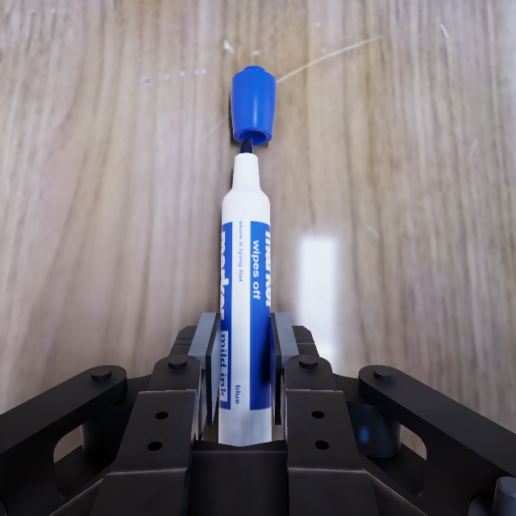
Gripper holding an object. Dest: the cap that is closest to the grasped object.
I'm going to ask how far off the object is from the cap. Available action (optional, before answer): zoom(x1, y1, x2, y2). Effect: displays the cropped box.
zoom(190, 110, 300, 220)
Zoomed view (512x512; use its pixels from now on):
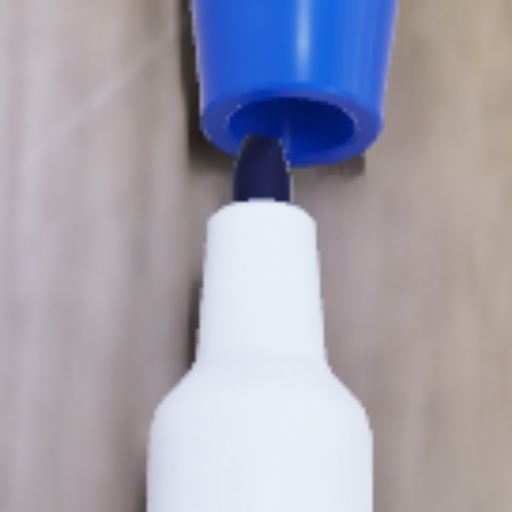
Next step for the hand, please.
Move the object 3.0 mm right. Then push it straight in.
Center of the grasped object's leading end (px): (255, 127)
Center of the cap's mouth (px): (291, 129)
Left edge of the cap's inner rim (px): (227, 127)
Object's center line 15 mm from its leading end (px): (254, 296)
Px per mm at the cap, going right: 11.9
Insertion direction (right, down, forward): [0.02, -0.98, 0.19]
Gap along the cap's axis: 0.0 mm
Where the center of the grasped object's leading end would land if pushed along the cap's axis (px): (255, 127)
